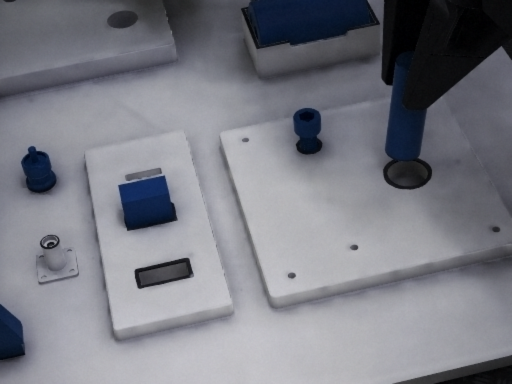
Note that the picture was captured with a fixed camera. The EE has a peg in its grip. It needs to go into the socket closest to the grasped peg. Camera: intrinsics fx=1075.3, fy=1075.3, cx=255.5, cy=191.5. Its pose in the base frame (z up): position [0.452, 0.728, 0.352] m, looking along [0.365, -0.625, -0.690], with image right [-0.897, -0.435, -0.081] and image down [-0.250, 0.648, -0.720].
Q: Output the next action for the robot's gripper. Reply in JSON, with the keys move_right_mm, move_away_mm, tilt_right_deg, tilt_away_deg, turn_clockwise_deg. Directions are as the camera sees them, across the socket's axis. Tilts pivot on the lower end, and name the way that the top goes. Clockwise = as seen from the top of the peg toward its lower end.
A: {"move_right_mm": 2.4, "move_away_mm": -3.0, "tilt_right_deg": -5, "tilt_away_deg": -3, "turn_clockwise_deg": 0}

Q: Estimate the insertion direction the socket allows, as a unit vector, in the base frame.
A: [0.00, 0.00, -1.00]

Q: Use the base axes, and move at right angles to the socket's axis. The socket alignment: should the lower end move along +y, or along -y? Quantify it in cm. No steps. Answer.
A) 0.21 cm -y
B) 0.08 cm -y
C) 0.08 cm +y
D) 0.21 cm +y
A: D

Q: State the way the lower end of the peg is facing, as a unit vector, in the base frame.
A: [0.07, 0.09, -0.99]

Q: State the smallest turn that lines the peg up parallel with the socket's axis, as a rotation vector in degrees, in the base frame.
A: [-5, 4, 0]
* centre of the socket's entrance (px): (407, 172)
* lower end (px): (402, 151)
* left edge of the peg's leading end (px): (384, 149)
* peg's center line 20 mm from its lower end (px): (407, 115)
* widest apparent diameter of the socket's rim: 40 px
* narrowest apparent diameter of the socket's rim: 27 px
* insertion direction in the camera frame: [0.08, 0.72, 0.69]
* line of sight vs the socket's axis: 47°
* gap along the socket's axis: 1.02 cm
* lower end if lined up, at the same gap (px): (407, 155)
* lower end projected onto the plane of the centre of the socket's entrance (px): (402, 167)
